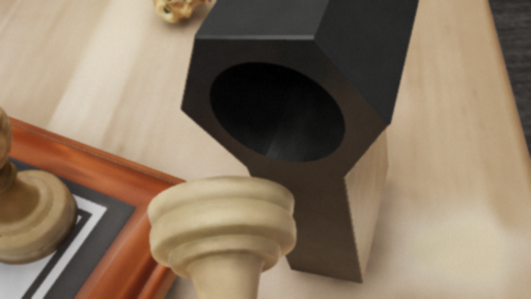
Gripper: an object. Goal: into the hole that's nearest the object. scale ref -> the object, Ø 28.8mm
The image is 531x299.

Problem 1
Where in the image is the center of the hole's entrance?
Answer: (275, 117)
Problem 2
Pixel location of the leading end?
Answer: (222, 206)
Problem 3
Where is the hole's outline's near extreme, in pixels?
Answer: (296, 70)
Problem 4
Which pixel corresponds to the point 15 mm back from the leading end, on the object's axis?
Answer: (227, 281)
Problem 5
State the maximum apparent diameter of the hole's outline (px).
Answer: 142 px
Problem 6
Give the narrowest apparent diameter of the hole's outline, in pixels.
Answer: 90 px
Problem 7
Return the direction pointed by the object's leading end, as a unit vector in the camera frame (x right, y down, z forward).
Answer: [-0.11, -0.86, 0.49]
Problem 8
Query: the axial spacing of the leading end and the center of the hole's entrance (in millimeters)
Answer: 24.2 mm
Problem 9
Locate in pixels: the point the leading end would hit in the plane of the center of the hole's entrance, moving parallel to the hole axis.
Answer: (260, 119)
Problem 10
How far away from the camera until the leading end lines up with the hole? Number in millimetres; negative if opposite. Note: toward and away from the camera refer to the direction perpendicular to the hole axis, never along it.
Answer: -2.9
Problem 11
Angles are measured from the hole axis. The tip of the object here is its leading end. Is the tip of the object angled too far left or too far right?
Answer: Too far left
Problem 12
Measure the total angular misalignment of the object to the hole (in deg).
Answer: 25°
